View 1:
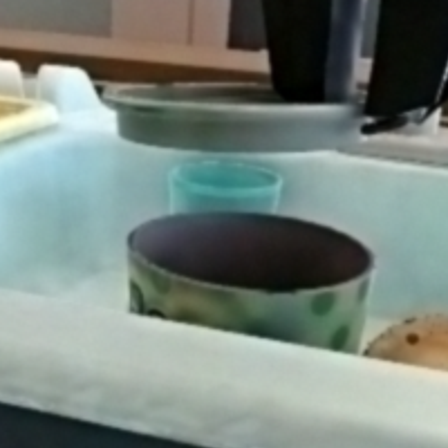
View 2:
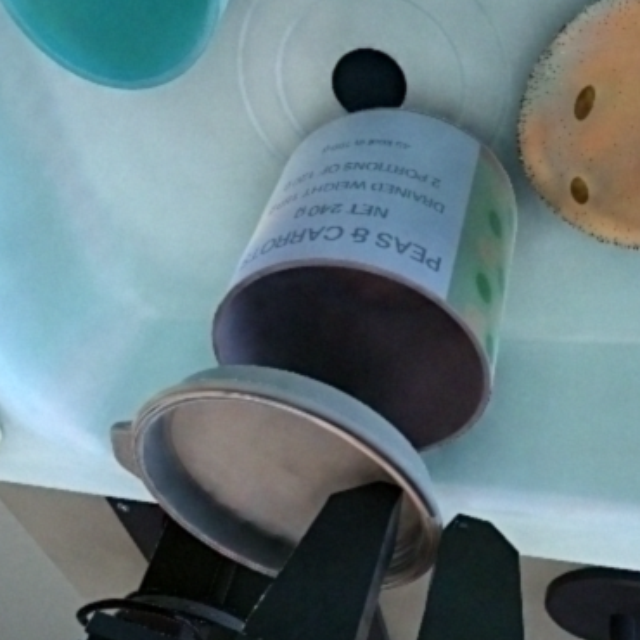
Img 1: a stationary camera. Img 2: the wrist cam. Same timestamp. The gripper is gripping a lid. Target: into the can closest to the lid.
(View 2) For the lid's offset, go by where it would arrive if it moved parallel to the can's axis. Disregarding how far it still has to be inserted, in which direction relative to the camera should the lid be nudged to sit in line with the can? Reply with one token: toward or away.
toward
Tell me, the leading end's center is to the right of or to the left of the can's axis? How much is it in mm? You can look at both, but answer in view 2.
left, 4.4 mm
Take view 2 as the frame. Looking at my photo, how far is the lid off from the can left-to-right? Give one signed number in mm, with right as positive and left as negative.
-4.4 mm
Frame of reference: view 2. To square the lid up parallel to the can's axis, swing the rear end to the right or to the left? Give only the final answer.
right
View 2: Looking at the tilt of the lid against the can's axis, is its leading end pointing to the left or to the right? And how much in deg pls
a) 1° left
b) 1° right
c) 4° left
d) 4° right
d
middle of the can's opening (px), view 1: (250, 245)
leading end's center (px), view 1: (241, 134)
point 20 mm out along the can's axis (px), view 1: (259, 166)
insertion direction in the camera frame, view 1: [-0.06, 0.88, 0.48]
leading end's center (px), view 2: (292, 467)
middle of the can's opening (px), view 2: (345, 370)
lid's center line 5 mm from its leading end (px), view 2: (283, 486)
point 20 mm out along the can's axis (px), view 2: (323, 440)
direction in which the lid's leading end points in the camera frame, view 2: [0.36, -0.72, 0.59]
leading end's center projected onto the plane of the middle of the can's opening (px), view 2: (324, 370)
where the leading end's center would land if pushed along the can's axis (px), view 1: (231, 243)
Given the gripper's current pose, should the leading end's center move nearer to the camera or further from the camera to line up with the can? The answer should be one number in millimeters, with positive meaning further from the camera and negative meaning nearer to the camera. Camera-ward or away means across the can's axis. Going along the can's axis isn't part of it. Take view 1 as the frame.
-0.4
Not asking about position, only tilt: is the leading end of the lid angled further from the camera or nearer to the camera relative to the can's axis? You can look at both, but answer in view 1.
nearer
